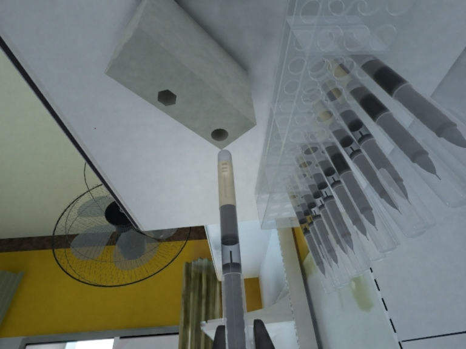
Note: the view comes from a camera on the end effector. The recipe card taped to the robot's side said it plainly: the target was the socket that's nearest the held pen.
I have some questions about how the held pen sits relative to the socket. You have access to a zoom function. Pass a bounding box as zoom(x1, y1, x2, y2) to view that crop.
zoom(150, 110, 250, 210)
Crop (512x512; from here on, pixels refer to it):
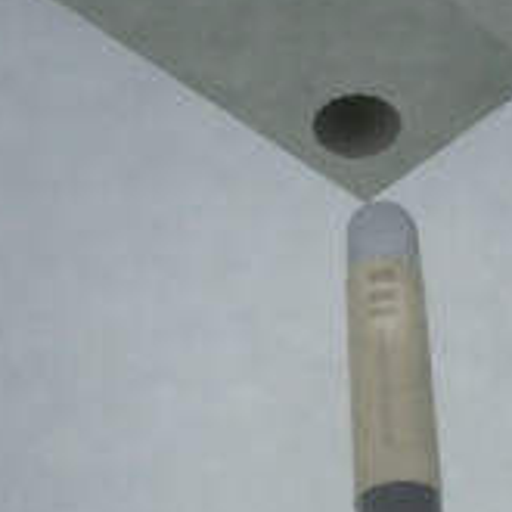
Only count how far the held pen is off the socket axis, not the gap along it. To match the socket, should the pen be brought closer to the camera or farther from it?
Closer
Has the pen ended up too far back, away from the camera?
Yes
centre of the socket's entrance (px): [357, 127]
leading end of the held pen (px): [380, 218]
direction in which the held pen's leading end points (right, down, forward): [-0.07, -0.79, 0.60]
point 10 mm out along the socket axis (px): [359, 181]
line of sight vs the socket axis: 44 deg
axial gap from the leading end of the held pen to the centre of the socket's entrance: 9.0 mm
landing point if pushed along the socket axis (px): [377, 169]
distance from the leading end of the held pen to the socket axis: 8.5 mm
